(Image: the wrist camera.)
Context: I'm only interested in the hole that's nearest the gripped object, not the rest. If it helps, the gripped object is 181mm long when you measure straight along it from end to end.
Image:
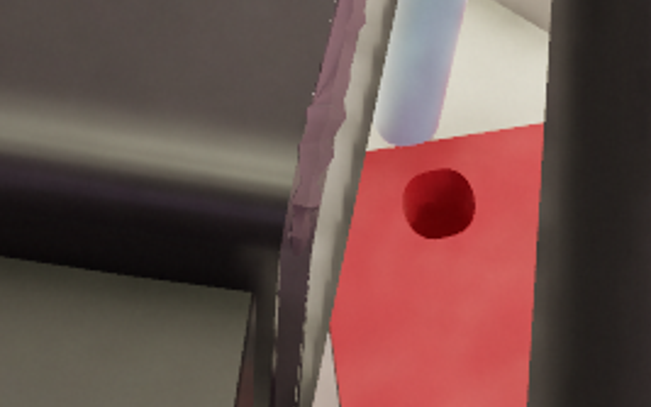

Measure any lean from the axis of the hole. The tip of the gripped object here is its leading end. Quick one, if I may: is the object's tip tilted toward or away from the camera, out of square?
Away
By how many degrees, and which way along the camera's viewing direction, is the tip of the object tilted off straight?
4° away from the camera
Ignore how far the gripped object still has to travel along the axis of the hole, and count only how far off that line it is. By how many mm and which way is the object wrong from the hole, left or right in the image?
2.3 mm left
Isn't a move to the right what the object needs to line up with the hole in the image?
Yes
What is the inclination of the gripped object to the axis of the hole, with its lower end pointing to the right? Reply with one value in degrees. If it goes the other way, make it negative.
-6
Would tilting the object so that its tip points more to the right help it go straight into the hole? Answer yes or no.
yes
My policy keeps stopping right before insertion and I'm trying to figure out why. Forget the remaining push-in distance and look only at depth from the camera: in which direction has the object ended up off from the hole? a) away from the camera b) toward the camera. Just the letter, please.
a
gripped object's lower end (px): (405, 118)
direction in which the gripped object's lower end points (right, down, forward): [-0.07, 0.42, 0.91]
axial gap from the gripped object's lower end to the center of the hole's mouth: 9.7 mm
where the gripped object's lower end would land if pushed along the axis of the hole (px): (410, 148)
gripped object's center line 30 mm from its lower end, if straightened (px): (388, 11)
